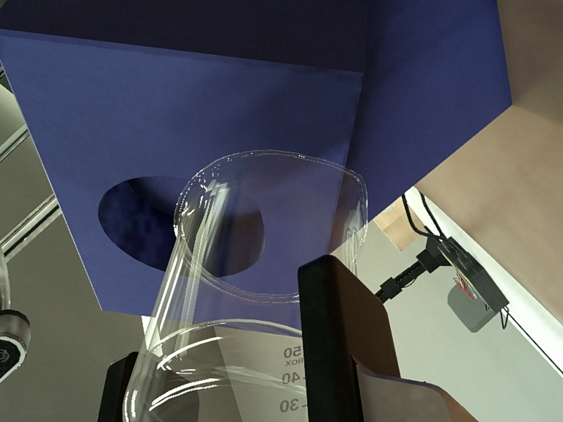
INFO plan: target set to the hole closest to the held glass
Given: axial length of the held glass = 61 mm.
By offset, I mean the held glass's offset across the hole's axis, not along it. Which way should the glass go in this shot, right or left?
It should go left.
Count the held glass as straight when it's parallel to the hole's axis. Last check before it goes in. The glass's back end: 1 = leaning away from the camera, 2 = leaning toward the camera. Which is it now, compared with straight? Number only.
2
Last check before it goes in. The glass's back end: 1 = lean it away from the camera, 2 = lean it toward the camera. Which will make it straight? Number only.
1
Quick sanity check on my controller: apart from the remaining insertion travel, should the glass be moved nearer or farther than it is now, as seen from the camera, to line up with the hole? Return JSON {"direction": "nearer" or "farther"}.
{"direction": "farther"}
